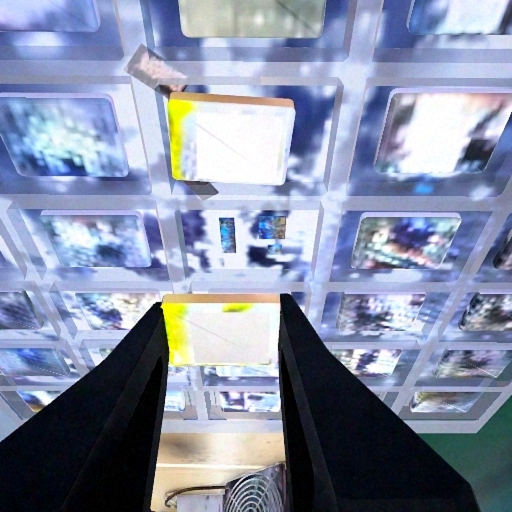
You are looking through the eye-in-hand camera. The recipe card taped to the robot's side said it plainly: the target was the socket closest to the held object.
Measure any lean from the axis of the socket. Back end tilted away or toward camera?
toward
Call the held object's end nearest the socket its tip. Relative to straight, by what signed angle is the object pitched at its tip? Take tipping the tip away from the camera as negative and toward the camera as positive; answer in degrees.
-9°
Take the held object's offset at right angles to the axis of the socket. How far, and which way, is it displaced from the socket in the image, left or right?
7.3 mm left
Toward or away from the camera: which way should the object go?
Away from the camera
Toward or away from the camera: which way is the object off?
Toward the camera
